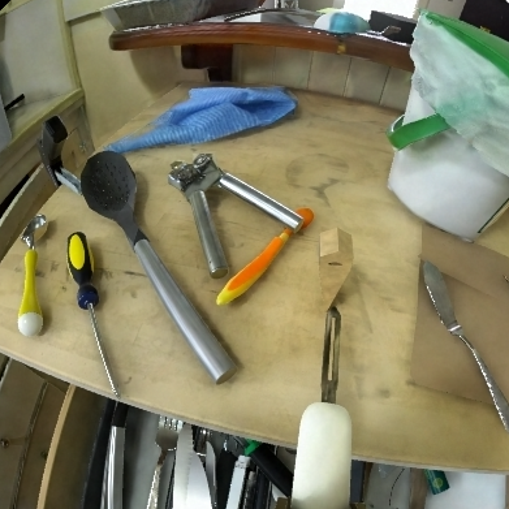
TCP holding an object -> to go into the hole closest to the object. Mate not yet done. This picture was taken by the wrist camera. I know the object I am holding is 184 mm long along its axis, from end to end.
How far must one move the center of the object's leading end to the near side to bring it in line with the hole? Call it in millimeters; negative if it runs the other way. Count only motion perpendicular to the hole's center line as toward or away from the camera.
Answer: 4.5
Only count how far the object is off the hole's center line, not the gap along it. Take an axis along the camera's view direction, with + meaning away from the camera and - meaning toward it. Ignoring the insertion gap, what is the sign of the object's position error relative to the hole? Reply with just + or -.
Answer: +
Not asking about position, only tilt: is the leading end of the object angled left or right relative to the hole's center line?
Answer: right
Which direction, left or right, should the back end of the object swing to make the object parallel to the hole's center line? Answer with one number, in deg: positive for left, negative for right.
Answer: -6
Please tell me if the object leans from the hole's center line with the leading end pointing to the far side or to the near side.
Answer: far side
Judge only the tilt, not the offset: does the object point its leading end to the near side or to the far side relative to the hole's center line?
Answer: far side
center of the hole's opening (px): [335, 263]
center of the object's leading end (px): [334, 306]
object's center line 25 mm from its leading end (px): [331, 338]
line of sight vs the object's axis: 53°
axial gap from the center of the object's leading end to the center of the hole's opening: 33.4 mm
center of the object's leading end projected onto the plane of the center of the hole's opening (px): [333, 267]
